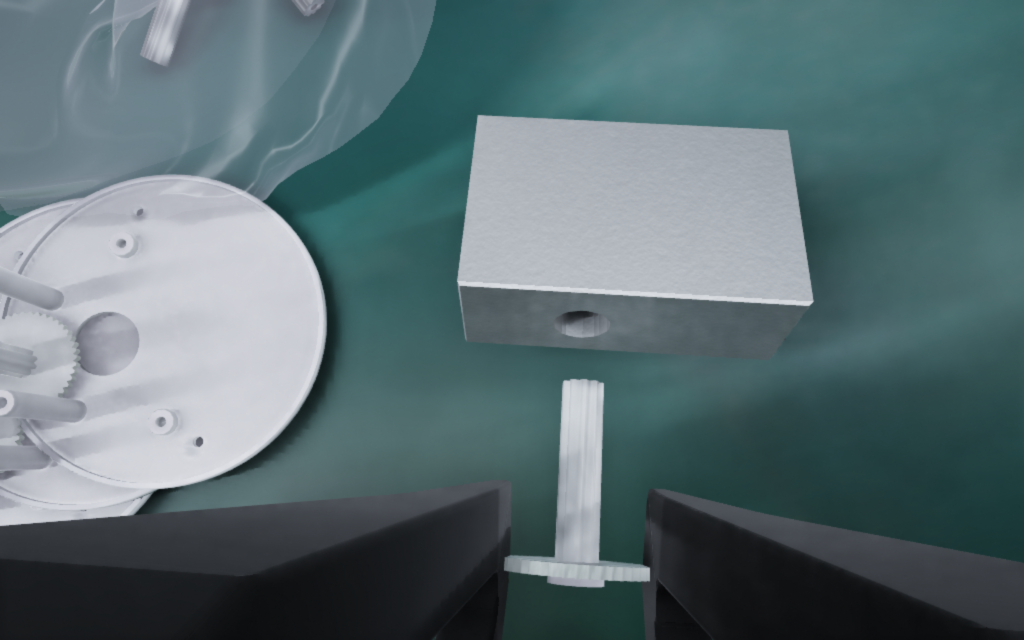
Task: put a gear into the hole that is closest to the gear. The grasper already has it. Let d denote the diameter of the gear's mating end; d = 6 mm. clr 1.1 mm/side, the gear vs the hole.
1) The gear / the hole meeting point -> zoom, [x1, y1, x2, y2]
[440, 270, 770, 600]
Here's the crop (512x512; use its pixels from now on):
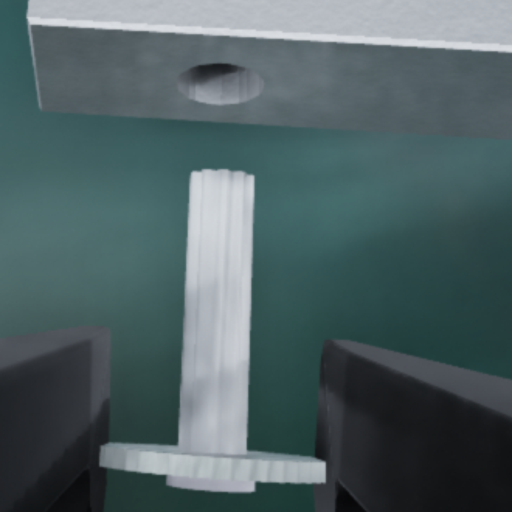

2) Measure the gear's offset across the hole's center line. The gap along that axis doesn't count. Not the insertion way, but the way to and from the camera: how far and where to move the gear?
4.5 mm closer to the camera

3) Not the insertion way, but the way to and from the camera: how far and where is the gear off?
4.5 mm too far from the camera

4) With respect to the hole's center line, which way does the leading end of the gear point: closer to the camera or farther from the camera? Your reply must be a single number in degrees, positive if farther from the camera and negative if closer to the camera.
-12
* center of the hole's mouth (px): (219, 84)
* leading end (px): (222, 175)
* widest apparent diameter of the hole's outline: 88 px
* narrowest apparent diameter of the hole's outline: 41 px
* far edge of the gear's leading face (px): (222, 182)
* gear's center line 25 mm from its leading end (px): (211, 458)
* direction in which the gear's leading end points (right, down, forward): [0.06, -0.96, 0.28]
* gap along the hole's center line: 7.2 mm
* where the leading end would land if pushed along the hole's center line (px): (223, 106)
